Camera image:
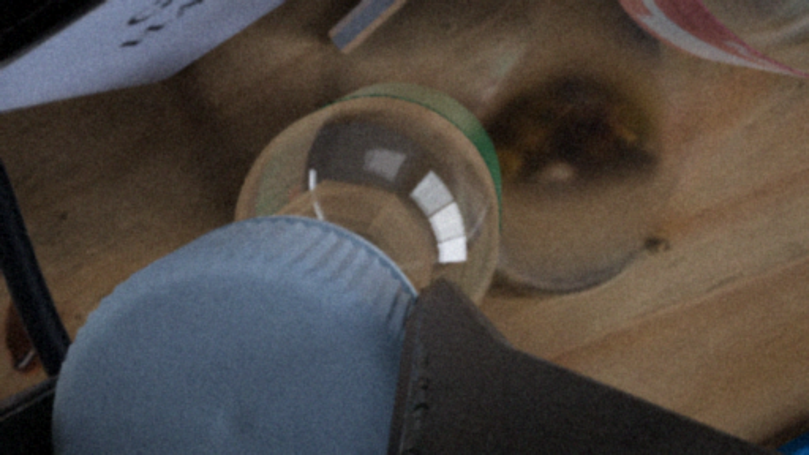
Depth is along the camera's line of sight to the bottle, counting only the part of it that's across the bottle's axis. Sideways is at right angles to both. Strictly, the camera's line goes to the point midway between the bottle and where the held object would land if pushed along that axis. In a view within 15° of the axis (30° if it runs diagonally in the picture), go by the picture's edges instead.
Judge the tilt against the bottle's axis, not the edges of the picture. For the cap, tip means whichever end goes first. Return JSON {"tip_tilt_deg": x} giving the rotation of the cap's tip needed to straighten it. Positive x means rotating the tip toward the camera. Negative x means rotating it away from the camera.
{"tip_tilt_deg": 5.8}
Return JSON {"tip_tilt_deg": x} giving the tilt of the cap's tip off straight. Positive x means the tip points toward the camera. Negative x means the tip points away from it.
{"tip_tilt_deg": -5.8}
